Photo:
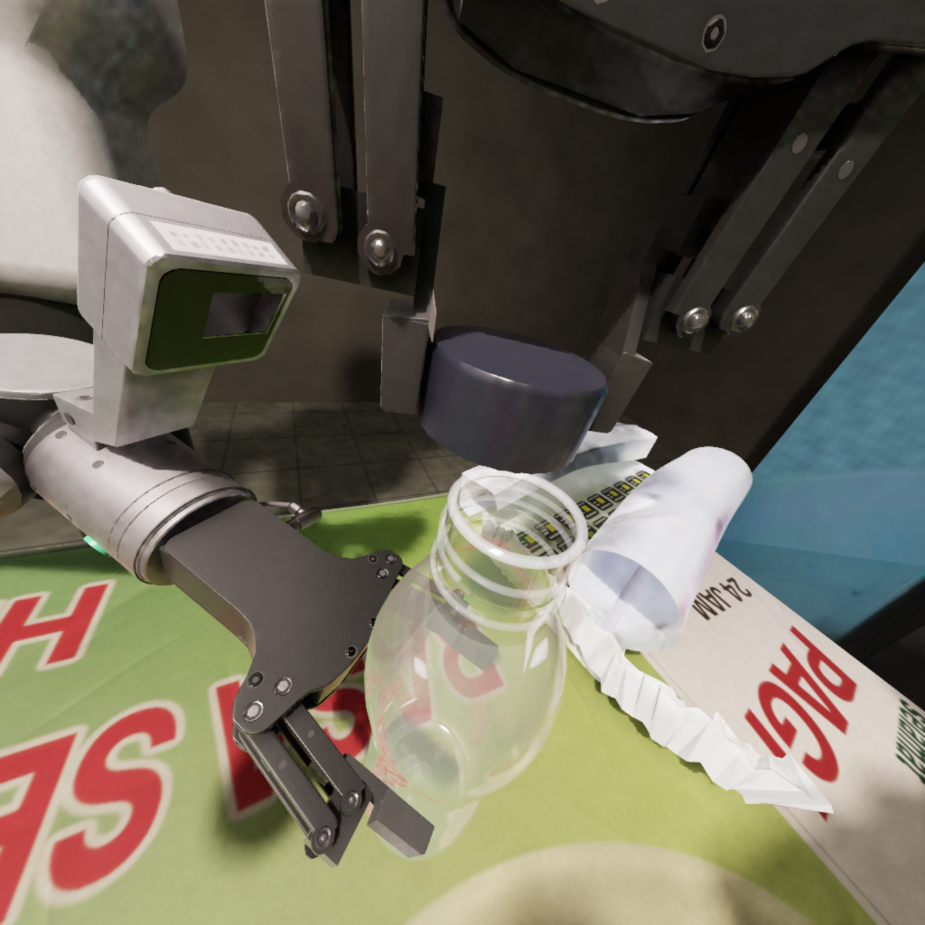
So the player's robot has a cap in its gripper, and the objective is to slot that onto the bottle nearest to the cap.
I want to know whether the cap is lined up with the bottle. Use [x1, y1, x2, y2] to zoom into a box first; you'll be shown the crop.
[280, 300, 650, 670]
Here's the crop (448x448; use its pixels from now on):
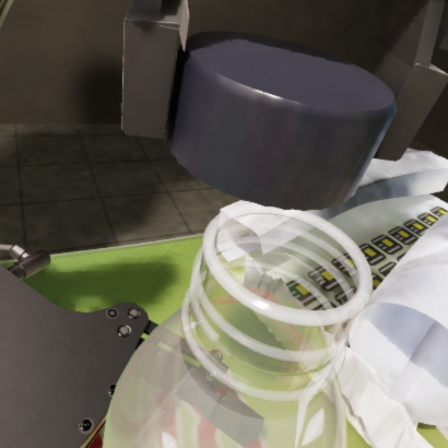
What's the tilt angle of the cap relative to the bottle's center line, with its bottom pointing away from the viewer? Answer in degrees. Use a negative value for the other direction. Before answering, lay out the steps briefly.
Bottom at [263, 149]
10 mm back along its center line: [277, 104]
If it were straight, that would be at [276, 103]
The difference has a component of 0.6 px toward the viewer
At about 1.62 px/mm, that's 0.6 / 1.62 = 0.4 mm
Its top leans asin(0.4 / 10) = 2° that way, so its bottom points away from the viewer
Answer: +2
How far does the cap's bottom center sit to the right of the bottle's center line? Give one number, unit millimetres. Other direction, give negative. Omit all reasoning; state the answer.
-10.9
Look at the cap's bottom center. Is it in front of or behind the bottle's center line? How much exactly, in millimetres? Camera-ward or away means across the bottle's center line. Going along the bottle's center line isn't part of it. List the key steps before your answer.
Bottom at [263, 149], bottle at [289, 248]
Gap along the axis ≈ 13.0 mm
Pushed straight on, it lands at [249, 201]
Its miss has a component of 32.9 px away from the viewer
Scale that way ≈ 2.67 px/mm
Offset = 32.9 / 2.67 = 12.3 mm
Answer: 12.3 mm behind
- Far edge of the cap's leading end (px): [278, 116]
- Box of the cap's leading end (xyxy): [166, 107, 358, 211]
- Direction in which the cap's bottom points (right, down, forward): [-0.21, 0.80, 0.57]
